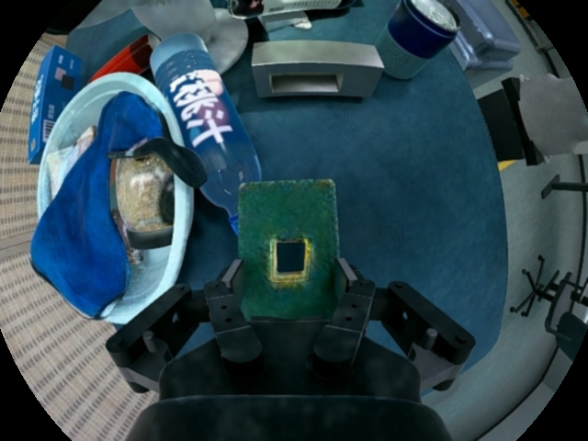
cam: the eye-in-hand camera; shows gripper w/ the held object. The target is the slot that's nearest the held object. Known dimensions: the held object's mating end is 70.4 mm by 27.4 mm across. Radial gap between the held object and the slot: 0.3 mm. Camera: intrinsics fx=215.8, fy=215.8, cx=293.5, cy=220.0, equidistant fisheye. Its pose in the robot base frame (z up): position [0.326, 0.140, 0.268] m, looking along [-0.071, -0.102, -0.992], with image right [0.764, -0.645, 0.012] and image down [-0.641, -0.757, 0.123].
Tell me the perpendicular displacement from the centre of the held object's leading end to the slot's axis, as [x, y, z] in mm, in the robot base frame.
[17.9, -13.9, -0.4]

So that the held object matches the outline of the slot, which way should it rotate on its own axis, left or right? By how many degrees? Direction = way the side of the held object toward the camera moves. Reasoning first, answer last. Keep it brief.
Across its leading end, its midline runs from (244, 186) to (330, 182)
Matched to the slot, that would run from (244, 185) to (330, 182)
So it's rolled about 0°
Answer: 0 degrees

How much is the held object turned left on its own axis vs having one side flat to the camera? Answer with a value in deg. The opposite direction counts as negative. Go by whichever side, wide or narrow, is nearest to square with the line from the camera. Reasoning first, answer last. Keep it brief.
Across its leading end, its midline runs from (244, 186) to (330, 182)
Square to the camera, that would run from (244, 185) to (329, 183)
So it's rolled about 1° left
Answer: +1

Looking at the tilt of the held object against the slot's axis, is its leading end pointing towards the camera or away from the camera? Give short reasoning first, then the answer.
If it were straight, the held object would be seen about 71° from end-on
It's seen about 76° from end-on
Its back end leans 76 - 71 = 5° away from the camera, so its leading end points towards the camera
Answer: Towards

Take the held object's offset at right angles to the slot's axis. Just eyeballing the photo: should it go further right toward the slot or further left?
It should go further right.

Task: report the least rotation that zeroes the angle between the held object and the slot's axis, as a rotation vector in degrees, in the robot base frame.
[-4, 3, 1]

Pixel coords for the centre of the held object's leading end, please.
(287, 183)

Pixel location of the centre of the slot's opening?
(306, 82)

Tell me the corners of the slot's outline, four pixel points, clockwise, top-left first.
(268, 73), (344, 73), (339, 92), (271, 92)

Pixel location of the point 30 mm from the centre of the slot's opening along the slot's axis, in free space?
(309, 104)

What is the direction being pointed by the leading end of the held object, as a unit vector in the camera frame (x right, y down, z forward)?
[-0.03, -1.00, 0.08]

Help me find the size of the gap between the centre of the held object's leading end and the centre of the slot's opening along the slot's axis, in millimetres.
107.4

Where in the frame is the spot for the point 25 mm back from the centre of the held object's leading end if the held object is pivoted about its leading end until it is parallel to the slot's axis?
(288, 216)

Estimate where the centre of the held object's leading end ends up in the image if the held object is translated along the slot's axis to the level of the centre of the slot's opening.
(283, 82)
